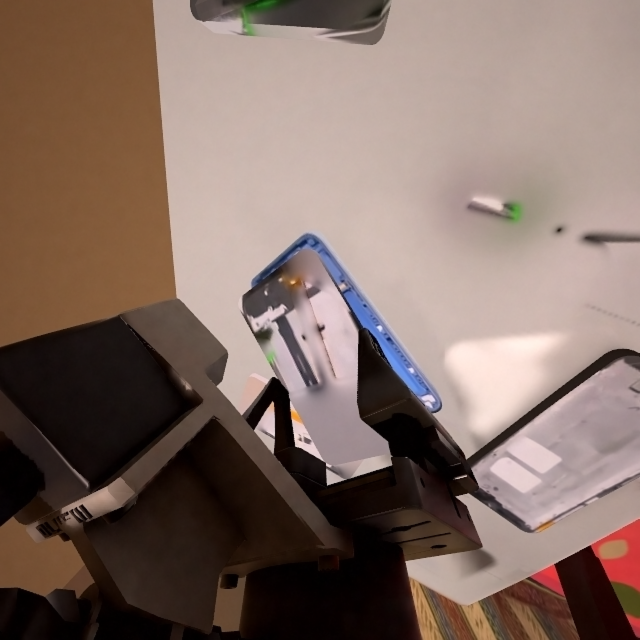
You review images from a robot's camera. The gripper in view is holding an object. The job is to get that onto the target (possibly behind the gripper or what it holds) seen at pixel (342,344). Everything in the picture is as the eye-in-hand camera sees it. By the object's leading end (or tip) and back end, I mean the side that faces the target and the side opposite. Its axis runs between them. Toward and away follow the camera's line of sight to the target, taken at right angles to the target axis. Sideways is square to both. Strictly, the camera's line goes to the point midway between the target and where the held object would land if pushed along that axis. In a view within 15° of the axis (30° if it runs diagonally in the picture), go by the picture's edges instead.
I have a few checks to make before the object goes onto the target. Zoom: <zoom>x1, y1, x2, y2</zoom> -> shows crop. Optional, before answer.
<zoom>170, 110, 520, 460</zoom>
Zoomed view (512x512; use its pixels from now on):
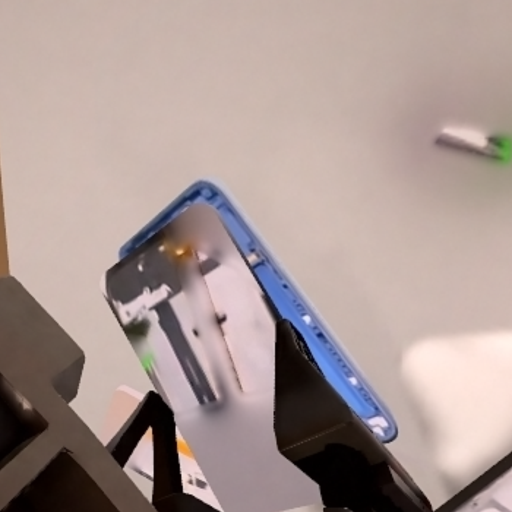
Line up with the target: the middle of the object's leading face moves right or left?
right
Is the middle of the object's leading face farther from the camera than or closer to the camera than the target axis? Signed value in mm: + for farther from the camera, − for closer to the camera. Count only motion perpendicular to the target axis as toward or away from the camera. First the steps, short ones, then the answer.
Leading end at [226, 371], target at [252, 342]
Gap along the axis ≈ 35.0 mm
Pushed straight on, it lands at [247, 337]
Its miss has a component of 2.1 px closer to the camera
Scale that way ≈ 1.47 px/mm
Offset = 2.1 / 1.47 = 1.4 mm
Answer: -1.4
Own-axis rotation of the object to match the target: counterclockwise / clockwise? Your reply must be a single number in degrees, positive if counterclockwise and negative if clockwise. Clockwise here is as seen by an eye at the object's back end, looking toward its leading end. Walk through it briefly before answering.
Across its leading end, its midline runs from [149, 243] to [304, 501]
Matched to the target, that would run from [144, 247] to [310, 499]
So it's rolled about 3° clockwise
Answer: 3
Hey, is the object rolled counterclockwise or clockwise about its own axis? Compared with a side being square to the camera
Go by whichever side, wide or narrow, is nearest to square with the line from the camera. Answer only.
clockwise
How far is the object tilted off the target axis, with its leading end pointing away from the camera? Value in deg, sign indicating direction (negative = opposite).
14
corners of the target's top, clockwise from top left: [112, 255], [204, 166], [406, 437], [287, 472]
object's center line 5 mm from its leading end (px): [223, 375]
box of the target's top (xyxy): [112, 166, 406, 472]
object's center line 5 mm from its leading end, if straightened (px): [222, 377]
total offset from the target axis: 4.3 mm
